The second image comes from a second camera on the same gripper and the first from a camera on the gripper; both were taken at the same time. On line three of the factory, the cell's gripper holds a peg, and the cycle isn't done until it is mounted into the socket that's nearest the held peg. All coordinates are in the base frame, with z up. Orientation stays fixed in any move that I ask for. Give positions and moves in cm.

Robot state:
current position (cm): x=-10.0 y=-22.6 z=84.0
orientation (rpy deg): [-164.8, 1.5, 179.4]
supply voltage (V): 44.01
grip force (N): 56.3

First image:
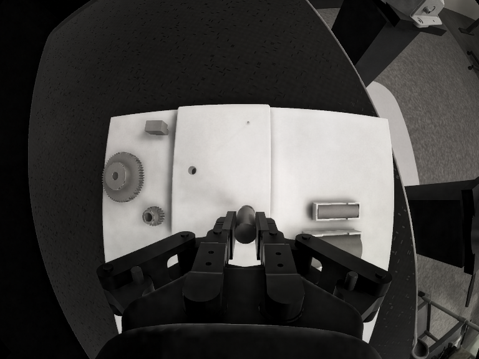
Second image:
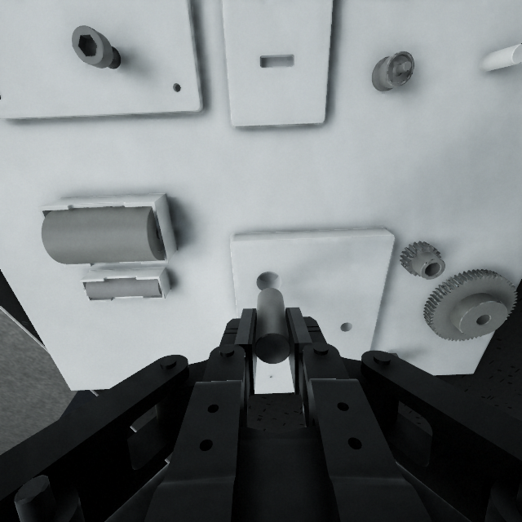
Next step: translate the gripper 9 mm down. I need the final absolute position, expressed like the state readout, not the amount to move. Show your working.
Now at x=-10.0 y=-22.6 z=84.0
Move by x=0.0 y=0.0 z=-0.9
x: -10.0 + 0.0 = -10.0
y: -22.6 + 0.0 = -22.6
z: 84.0 - 0.9 = 83.1
=> x=-10.0 y=-22.6 z=83.1
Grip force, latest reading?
56.3 N
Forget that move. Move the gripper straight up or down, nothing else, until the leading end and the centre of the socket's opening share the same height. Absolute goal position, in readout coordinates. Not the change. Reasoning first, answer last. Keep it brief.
Now at x=-10.0 y=-22.6 z=84.0
Move by x=0.0 y=0.0 z=-1.9
x: -10.0 + 0.0 = -10.0
y: -22.6 + 0.0 = -22.6
z: 84.0 - 1.9 = 82.1
=> x=-10.0 y=-22.6 z=82.1
